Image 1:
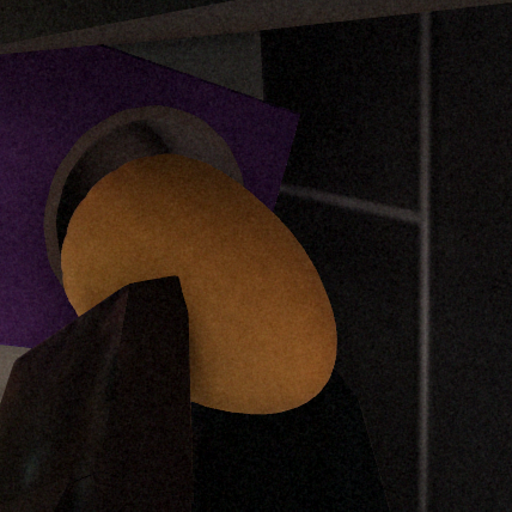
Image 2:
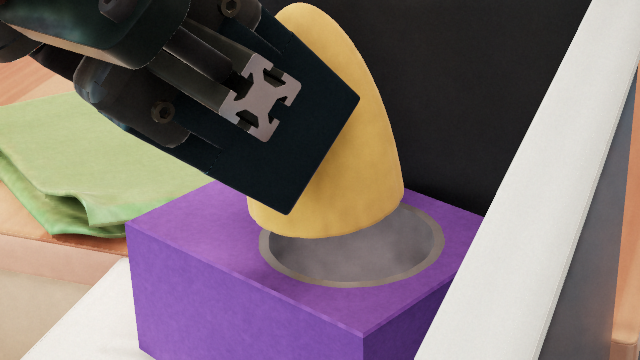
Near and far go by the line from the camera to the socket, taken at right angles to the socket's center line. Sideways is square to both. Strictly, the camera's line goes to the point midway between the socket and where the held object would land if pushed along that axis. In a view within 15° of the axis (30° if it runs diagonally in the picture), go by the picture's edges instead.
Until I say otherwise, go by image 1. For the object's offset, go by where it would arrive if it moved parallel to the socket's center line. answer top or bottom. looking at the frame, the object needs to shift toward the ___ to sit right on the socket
top
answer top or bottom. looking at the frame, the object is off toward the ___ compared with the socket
bottom
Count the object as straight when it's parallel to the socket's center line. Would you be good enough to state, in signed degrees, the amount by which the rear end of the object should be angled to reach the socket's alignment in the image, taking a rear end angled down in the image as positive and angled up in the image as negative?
-6°
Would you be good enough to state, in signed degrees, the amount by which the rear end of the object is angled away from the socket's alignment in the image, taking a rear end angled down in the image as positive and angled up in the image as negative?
+6°
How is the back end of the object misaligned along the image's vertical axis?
Tilted down
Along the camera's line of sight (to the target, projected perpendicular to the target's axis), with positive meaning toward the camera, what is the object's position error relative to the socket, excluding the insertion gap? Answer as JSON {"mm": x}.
{"mm": 2.1}
